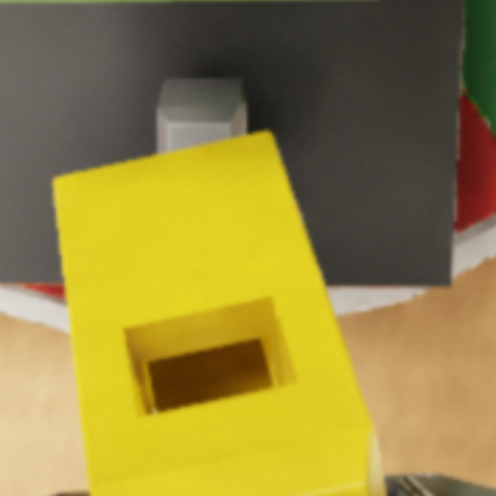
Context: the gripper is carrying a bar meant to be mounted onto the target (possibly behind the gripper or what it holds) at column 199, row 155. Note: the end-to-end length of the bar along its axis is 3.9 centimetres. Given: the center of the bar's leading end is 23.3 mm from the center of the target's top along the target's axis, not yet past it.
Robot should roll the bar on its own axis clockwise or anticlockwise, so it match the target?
clockwise

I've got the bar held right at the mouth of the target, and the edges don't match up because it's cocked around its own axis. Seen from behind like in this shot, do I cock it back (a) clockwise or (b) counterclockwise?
a

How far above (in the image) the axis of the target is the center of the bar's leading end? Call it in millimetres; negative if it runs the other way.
-0.4

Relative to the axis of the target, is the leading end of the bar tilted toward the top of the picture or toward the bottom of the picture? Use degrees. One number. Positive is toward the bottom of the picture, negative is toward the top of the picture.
-10

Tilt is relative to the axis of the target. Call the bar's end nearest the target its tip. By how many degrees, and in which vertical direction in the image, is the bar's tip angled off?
10° up

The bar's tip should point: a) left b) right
b

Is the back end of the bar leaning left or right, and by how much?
Right, 9°
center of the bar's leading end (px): x=181, y=249
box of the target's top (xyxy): [160, 116, 238, 193]
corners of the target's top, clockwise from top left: x=160, y=116, x=238, y=117, x=238, y=193, x=160, y=193
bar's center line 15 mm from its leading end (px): x=208, y=366
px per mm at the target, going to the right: 13.5
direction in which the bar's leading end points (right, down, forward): [-0.06, -0.51, 0.86]
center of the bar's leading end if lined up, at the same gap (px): x=185, y=243
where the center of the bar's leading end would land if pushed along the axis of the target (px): x=196, y=161
